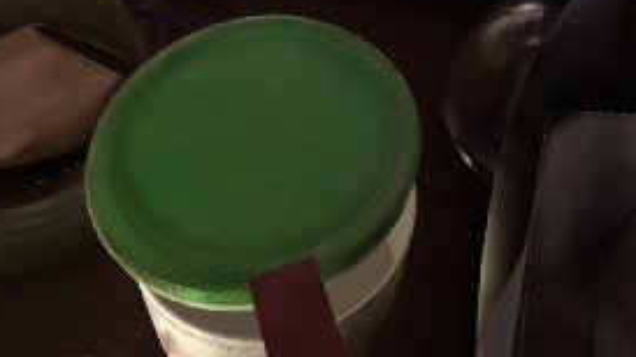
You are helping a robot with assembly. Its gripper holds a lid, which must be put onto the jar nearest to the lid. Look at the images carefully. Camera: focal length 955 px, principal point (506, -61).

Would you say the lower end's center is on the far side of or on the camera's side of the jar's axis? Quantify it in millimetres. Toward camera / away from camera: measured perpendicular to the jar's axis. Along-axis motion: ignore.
far side, 5.3 mm
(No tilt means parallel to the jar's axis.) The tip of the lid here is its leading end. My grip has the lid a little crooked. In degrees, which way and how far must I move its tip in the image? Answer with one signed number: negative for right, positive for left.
6°
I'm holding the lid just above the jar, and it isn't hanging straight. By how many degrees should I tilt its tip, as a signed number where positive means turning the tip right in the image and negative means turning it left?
-6°
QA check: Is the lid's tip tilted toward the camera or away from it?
The tip is tilted 2° toward the camera.
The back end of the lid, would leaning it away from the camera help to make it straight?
No
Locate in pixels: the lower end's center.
(260, 156)
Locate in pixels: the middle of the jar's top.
(275, 199)
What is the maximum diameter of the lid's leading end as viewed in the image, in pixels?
333 px
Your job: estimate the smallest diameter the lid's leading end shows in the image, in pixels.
270 px
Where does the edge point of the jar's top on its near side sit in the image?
(281, 342)
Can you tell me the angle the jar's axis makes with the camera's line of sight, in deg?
28 degrees
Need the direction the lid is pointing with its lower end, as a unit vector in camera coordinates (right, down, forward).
[-0.05, 0.69, 0.72]
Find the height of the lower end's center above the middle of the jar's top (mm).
24.6 mm
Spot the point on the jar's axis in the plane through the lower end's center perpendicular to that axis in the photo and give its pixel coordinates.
(274, 167)
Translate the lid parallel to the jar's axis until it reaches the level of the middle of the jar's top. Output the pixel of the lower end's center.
(262, 188)
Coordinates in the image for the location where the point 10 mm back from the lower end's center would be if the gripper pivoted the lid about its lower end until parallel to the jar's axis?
(259, 142)
